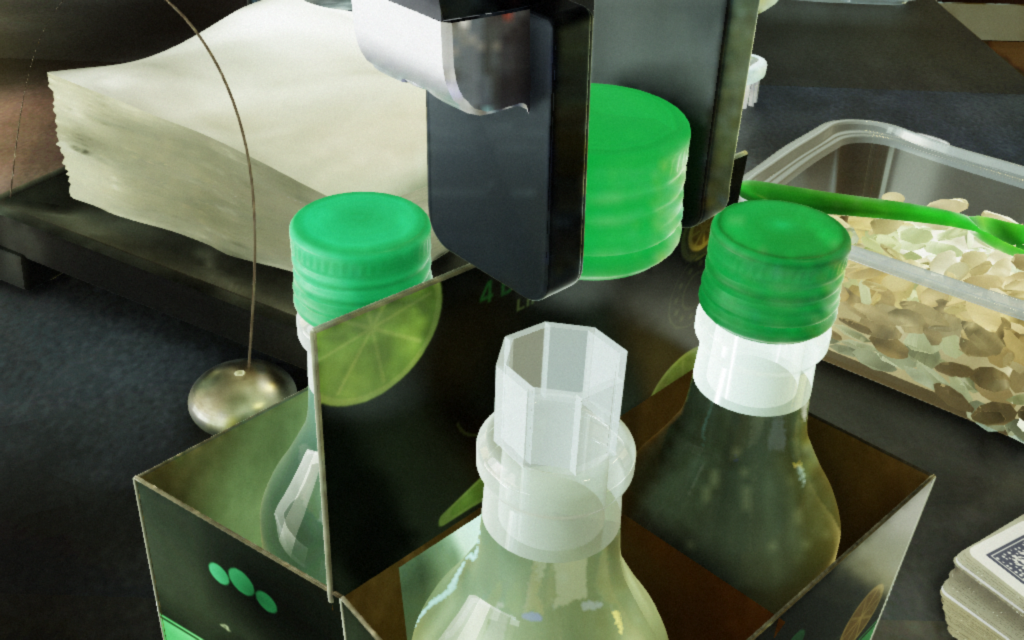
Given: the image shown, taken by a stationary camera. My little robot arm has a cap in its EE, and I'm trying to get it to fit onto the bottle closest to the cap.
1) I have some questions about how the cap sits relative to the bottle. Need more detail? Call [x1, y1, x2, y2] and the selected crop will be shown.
[380, 30, 800, 450]
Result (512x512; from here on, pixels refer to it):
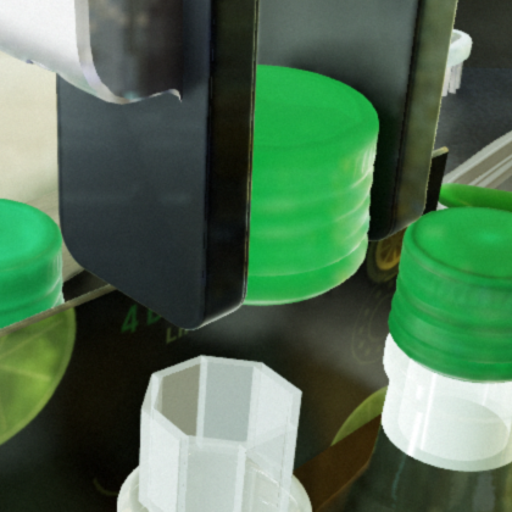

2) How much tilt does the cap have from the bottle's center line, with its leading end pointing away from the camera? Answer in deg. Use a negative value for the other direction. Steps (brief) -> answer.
Leading end at (251, 253)
10 mm back along its center line: (256, 172)
If it were straight, that would be at (257, 171)
The difference has a component of 0.9 px closer to the camera
At about 3.88 px/mm, that's 0.9 / 3.88 = 0.2 mm
Its upper end leans asin(0.2 / 10) = 1° that way, so its leading end points farther from the camera
Final answer: +1

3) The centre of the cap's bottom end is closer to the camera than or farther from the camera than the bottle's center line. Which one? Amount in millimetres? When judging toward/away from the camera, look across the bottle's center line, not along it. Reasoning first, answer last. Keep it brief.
Leading end at (251, 253), bottle at (222, 400)
Gap along the axis ≈ 20.9 mm
Pushed straight on, it lands at (238, 405)
Its miss has a component of 3.7 px closer to the camera
Scale that way ≈ 4.7 px/mm
Offset = 3.7 / 4.7 = 0.8 mm
Final answer: 0.8 mm closer
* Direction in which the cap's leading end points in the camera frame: [-0.02, 0.83, 0.56]
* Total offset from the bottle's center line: 2.2 mm
